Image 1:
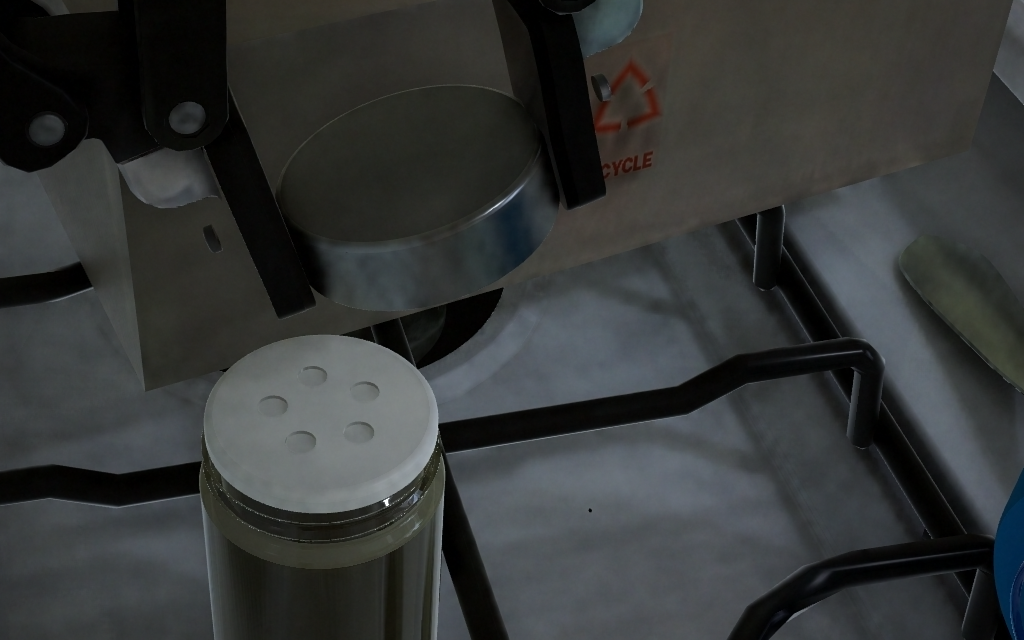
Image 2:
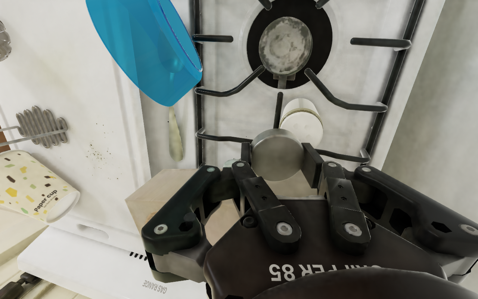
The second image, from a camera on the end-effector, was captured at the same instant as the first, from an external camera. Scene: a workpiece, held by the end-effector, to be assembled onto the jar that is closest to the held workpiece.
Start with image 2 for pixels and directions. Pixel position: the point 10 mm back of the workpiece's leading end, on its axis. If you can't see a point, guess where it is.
[276, 158]
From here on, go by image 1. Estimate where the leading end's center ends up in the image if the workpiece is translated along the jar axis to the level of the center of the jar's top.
[423, 349]
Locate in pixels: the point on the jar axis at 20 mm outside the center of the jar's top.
[319, 320]
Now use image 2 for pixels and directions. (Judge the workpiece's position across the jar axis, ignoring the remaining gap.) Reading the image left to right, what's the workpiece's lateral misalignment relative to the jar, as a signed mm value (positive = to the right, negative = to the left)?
-21 mm
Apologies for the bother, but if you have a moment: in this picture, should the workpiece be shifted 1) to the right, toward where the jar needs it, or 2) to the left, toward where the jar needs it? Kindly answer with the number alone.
1
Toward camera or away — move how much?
10 mm toward the camera.
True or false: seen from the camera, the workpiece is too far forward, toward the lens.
False
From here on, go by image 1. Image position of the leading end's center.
[428, 224]
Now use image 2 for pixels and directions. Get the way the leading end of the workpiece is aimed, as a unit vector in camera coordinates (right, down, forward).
[0.01, -0.49, 0.87]
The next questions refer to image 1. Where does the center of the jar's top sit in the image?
[321, 409]
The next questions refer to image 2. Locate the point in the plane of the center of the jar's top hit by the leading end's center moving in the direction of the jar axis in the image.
[277, 141]
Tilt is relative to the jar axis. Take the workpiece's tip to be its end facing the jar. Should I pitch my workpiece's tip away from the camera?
Yes.
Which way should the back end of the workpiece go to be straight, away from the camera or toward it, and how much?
Toward the camera, 7 degrees.
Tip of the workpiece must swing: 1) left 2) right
2
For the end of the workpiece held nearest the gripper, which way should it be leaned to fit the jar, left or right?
left
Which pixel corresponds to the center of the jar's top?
[300, 133]
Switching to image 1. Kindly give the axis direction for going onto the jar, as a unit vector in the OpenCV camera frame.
[-0.06, 0.75, 0.66]
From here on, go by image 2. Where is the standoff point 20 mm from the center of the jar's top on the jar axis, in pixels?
[301, 140]
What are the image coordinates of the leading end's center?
[274, 152]
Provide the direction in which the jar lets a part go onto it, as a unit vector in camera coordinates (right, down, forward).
[0.26, -0.37, 0.89]
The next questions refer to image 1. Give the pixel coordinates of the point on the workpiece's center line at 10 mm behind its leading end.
[412, 175]
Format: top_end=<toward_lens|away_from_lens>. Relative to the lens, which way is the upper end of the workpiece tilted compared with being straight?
top_end=away_from_lens
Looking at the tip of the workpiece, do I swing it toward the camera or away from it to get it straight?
Away
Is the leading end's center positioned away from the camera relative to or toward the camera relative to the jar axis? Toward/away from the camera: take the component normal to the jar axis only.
away
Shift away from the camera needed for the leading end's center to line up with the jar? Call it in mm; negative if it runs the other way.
-15
